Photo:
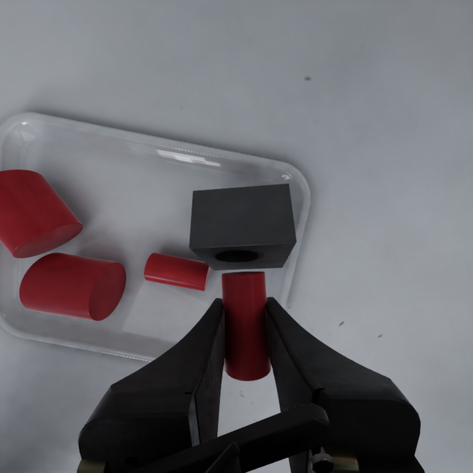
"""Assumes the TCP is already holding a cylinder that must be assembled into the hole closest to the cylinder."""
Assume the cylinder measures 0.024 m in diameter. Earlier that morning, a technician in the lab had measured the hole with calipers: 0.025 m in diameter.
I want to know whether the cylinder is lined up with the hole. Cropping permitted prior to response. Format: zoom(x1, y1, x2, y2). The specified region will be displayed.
zoom(150, 220, 350, 420)
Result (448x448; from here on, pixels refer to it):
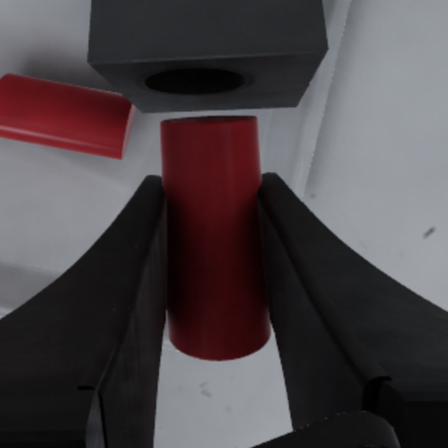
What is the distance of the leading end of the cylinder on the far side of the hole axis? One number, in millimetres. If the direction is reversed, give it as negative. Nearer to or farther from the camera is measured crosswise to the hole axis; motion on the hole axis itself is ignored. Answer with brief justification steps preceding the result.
Leading end at (208, 118), hole at (195, 82)
Gap along the axis ≈ 8.4 mm
Pushed straight in, it lands at (207, 85)
Its miss has a component of 2.9 px away from the camera
Scale that way ≈ 1.02 px/mm
Offset = 2.9 / 1.02 = 2.8 mm
Answer: 2.8
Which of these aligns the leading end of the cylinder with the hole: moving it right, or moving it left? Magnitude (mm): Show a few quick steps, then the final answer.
Leading end at (208, 118), hole at (195, 82)
Gap along the axis ≈ 8.4 mm
Pushed straight in, it lands at (207, 85)
Its miss has a component of 12.4 px right
Scale that way ≈ 4.01 px/mm
Offset = 12.4 / 4.01 = 3.1 mm
Answer: Left, 3.1 mm
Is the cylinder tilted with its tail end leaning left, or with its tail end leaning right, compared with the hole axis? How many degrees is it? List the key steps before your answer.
Leading end at (208, 118)
30 mm back along its center line: (215, 246)
If it were straight, that would be at (212, 253)
The difference has a component of 3.1 px right
At about 4.35 px/mm, that's 3.1 / 4.35 = 0.7 mm
Its tail end leans asin(0.7 / 30) = 1° that way, so its leading end points left
Answer: Right, 1 degree
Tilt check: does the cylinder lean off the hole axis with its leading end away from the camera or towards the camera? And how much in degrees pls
Towards, 14 degrees
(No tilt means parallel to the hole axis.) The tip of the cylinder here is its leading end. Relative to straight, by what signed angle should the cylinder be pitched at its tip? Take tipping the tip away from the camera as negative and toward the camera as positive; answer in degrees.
-14°
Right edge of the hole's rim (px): (246, 81)
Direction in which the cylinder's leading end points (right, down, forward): [-0.05, -0.99, 0.12]
